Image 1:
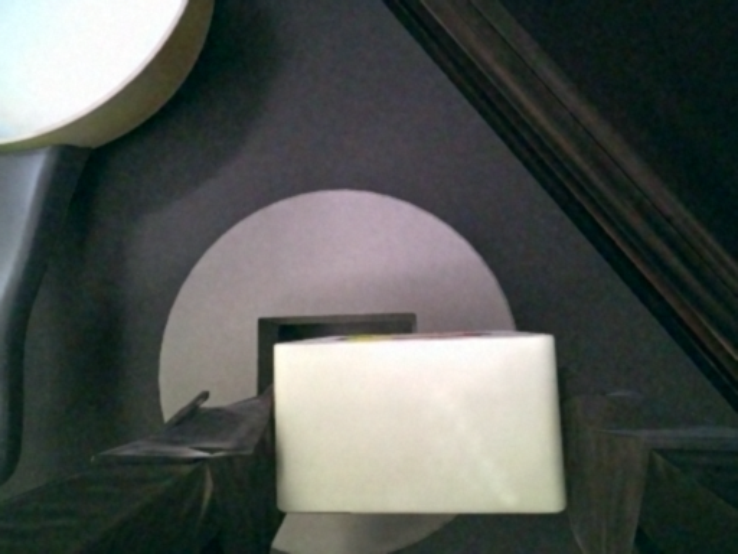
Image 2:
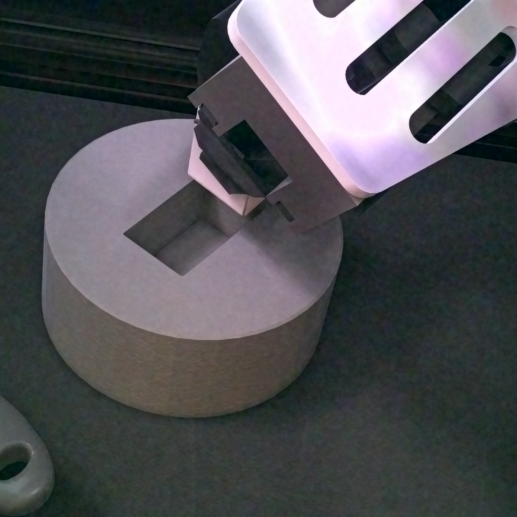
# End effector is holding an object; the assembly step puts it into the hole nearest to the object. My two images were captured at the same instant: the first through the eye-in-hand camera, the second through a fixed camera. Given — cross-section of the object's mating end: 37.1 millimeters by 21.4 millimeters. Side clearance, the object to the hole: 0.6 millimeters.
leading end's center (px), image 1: [419, 384]
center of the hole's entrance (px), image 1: [337, 362]
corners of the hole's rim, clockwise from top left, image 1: [257, 317], [416, 312], [421, 409], [256, 414]
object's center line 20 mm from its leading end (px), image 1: [418, 402]
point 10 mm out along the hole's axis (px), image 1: [332, 362]
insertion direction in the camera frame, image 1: [0.04, 0.17, 0.98]
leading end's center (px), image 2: [255, 162]
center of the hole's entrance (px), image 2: [196, 220]
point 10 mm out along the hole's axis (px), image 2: [200, 196]
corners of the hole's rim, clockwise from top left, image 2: [122, 233], [208, 167], [267, 207], [182, 277]
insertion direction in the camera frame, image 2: [-0.14, 0.66, 0.74]
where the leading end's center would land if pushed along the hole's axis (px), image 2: [248, 197]
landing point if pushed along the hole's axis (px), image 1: [415, 381]
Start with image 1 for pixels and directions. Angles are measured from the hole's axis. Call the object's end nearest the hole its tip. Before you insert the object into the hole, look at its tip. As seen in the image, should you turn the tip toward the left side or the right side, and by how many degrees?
The left side, 5 degrees
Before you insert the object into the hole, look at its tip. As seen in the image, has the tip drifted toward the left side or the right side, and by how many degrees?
The right side, 5 degrees
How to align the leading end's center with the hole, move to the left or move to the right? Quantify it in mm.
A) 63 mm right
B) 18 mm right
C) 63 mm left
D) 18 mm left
D
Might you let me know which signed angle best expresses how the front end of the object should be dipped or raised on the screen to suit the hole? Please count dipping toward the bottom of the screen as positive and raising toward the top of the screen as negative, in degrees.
+5°
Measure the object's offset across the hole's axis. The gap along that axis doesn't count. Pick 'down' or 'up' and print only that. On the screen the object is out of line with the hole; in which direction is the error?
down
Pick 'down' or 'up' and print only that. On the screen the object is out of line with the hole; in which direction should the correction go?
up
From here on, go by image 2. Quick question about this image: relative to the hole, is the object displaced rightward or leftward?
It's displaced rightward.
